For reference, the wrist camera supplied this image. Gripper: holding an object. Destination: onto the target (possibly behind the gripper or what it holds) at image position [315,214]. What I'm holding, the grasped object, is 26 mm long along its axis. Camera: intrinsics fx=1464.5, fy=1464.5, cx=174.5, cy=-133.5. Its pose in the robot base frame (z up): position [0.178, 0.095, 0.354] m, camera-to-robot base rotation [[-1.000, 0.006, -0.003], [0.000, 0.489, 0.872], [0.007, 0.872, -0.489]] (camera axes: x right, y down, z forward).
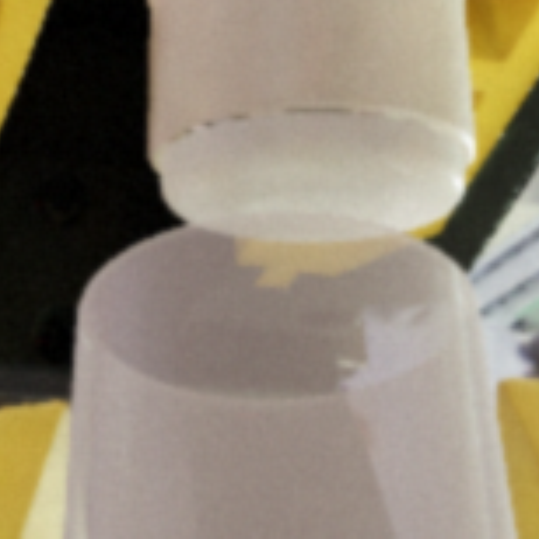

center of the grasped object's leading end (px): (276, 315)
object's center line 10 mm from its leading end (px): (284, 472)
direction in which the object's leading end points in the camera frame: [0.00, -0.71, 0.70]
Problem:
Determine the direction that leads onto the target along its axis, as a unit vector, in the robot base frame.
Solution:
[0.00, 0.00, -1.00]
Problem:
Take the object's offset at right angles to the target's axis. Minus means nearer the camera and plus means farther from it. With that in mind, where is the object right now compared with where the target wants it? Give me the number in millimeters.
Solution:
-2.6 mm
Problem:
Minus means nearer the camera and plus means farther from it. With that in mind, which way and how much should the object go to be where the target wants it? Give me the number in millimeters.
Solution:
+2.6 mm
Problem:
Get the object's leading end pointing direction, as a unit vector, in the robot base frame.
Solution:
[-0.01, 0.27, -0.96]
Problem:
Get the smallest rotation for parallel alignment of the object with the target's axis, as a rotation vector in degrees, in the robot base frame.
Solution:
[-15, -1, 0]
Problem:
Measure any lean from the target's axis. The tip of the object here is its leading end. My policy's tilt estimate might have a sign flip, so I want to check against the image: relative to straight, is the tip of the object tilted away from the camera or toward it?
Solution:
The tip is tilted away from the camera.
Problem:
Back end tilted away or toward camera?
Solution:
toward
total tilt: 15°
